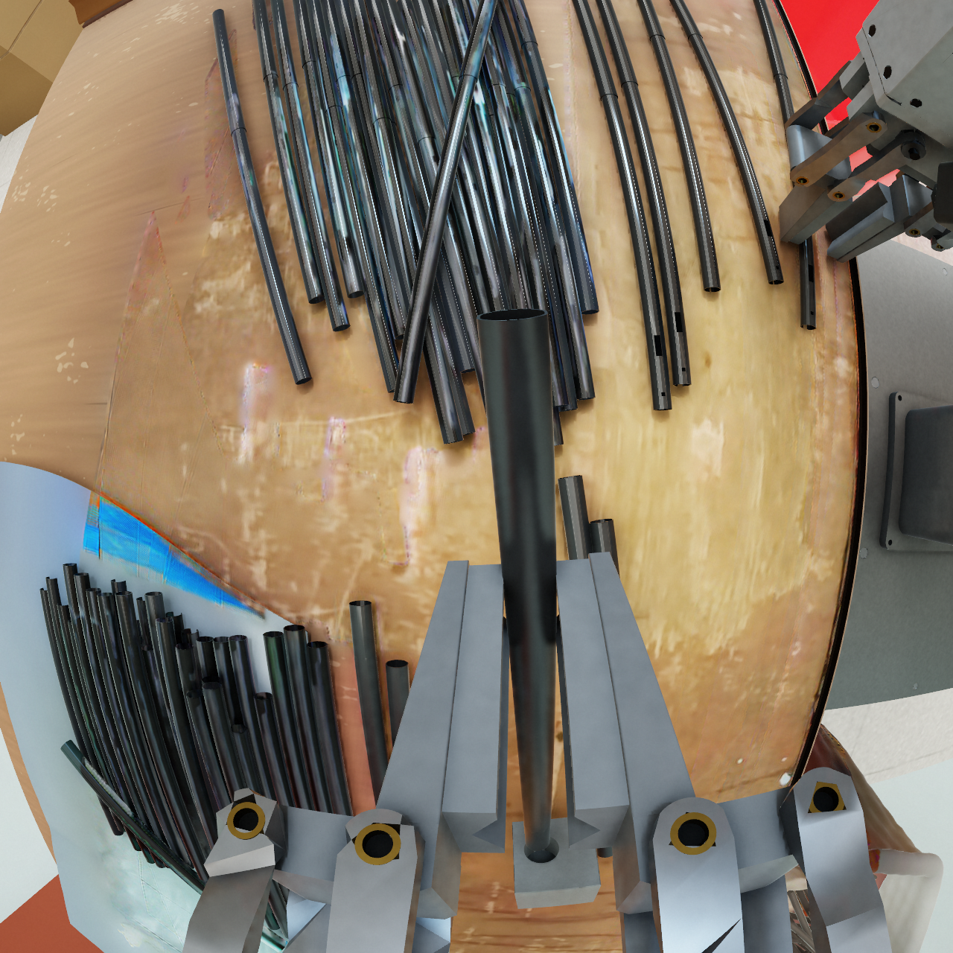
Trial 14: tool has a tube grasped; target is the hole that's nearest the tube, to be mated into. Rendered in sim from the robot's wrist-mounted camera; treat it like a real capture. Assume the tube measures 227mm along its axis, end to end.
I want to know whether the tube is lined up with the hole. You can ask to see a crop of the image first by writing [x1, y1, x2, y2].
[480, 790, 580, 890]
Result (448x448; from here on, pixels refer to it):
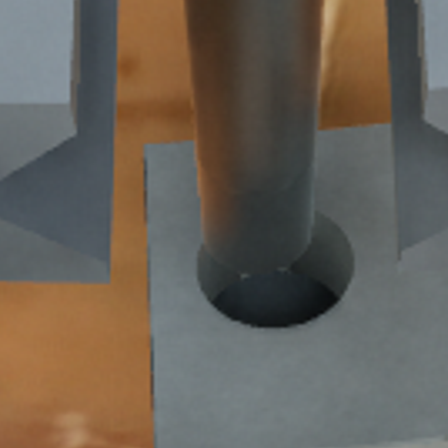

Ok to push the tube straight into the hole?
Yes. It's lined up and straight, so push it straight in.

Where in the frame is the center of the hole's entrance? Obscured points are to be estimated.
[275, 265]

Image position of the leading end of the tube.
[257, 232]

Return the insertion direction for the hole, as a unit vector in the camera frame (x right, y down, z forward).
[0.11, 0.88, 0.47]

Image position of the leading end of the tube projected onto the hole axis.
[275, 232]

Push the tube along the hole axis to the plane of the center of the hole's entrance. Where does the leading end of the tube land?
[258, 264]
